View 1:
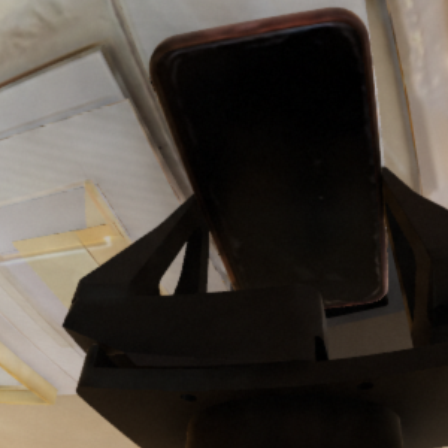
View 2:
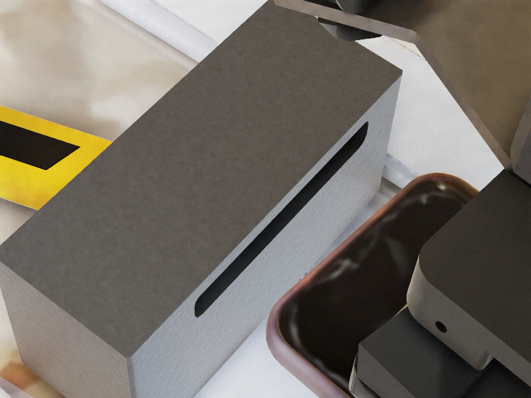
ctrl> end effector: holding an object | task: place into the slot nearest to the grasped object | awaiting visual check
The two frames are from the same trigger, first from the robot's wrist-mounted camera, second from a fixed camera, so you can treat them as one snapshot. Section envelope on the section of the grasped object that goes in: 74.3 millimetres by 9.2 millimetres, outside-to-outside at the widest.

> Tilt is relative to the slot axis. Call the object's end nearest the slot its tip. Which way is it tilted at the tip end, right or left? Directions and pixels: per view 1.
left
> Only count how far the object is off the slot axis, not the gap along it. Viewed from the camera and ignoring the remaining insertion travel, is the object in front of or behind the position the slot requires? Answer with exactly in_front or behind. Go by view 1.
in_front
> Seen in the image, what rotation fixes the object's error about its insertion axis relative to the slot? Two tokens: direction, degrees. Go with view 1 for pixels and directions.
anticlockwise 3
